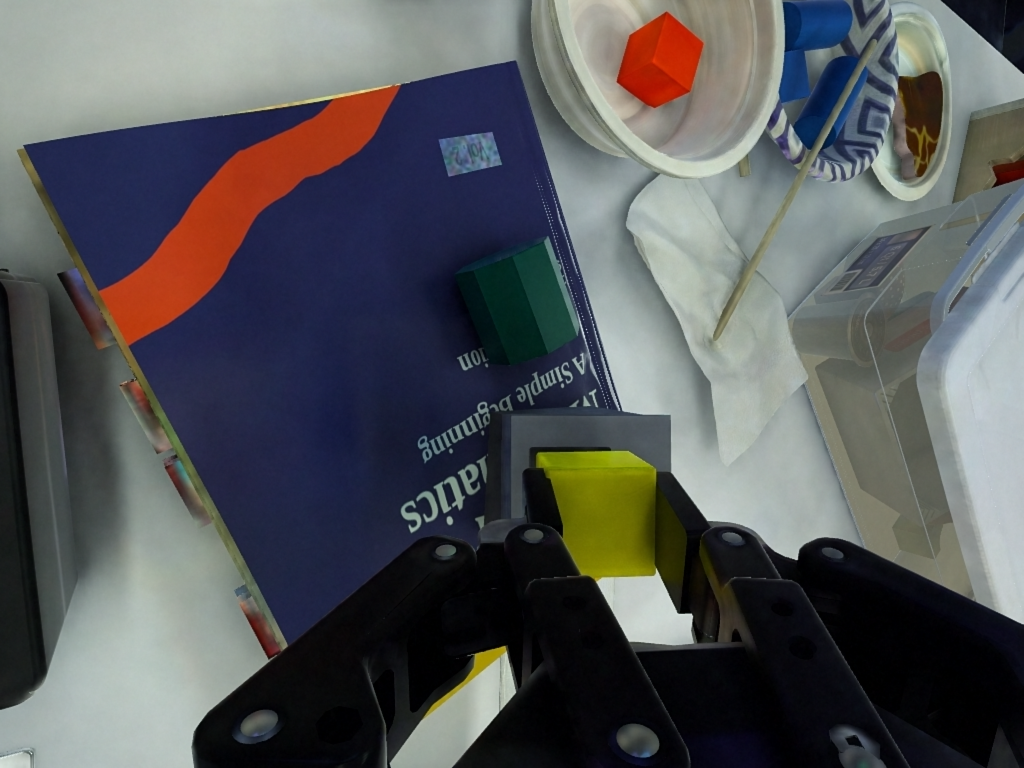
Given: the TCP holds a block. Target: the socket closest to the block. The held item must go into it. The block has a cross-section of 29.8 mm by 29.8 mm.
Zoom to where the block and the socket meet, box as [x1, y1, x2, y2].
[450, 400, 650, 600]
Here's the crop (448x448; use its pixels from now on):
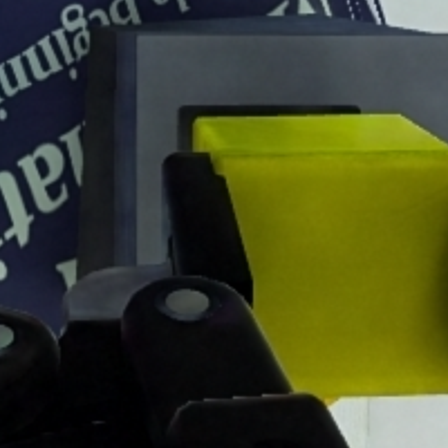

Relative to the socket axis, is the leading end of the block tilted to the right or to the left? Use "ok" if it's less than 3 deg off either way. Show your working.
Leading end at x=298, y=219
20 mm back along its center line: x=325, y=256
If it were straight, that would be at x=335, y=241
The difference has a component of 9.7 px to the left
At about 7.72 px/mm, that's 9.7 / 7.72 = 1.3 mm
Its tail end leans asin(1.3 / 20) = 4° that way, so its leading end points to the right
So: right

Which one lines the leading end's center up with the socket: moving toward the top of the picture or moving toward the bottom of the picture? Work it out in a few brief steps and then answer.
Leading end at x=298, y=219, socket at x=270, y=198
Gap along the axis ≈ 31.9 mm
Pushed straight in, it lands at x=252, y=192
Its miss has a component of 6.1 px toward the top of the picture
Scale that way ≈ 6.1 px/mm
Offset = 6.1 / 6.1 = 1.0 mm
So: down

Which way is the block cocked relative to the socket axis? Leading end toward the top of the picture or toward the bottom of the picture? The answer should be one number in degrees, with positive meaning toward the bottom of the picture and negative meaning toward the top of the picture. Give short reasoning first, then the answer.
Leading end at x=298, y=219
20 mm back along its center line: x=325, y=256
If it were straight, that would be at x=335, y=241
The difference has a component of 14.9 px toward the bottom of the picture
At about 7.98 px/mm, that's 14.9 / 7.98 = 1.9 mm
Its tail end leans asin(1.9 / 20) = 5° that way, so its leading end points toward the top of the picture
So: -5
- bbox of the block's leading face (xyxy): [192, 112, 402, 326]
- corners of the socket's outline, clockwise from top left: x=177, y=105, x=360, y=104, x=361, y=290, x=177, y=294
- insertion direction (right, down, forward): [-0.12, 0.05, 0.99]
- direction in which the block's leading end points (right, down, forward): [-0.05, -0.04, 1.00]
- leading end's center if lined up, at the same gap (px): x=318, y=226
